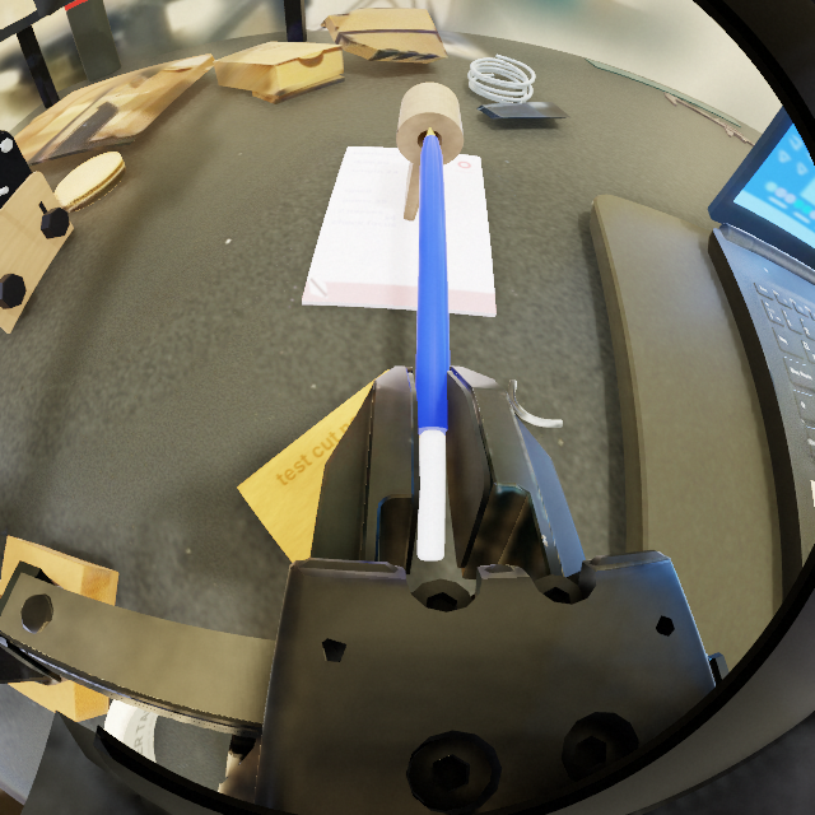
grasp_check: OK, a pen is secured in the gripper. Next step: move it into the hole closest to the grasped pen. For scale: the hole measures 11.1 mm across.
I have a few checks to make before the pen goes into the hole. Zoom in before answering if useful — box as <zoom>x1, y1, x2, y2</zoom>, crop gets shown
<zoom>370, 60, 500, 190</zoom>
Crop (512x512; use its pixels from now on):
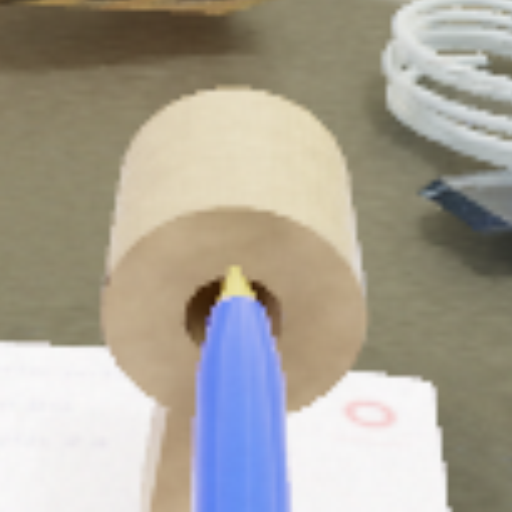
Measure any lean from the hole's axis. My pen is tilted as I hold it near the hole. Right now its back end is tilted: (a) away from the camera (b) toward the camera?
a
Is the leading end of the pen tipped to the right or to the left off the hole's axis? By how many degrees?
1° left
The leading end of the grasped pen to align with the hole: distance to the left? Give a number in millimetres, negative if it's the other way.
0
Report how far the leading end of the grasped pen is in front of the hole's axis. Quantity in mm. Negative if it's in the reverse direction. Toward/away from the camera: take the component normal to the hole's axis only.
7
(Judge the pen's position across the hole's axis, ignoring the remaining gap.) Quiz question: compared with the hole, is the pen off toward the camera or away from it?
Toward it
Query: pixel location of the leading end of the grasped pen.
x=235, y=269
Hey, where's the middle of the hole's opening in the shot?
x=233, y=319
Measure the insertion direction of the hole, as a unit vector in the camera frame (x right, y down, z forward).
[0.04, -0.90, 0.44]
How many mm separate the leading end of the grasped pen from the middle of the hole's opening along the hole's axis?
0 mm
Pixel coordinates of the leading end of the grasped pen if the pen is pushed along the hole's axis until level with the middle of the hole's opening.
x=235, y=268
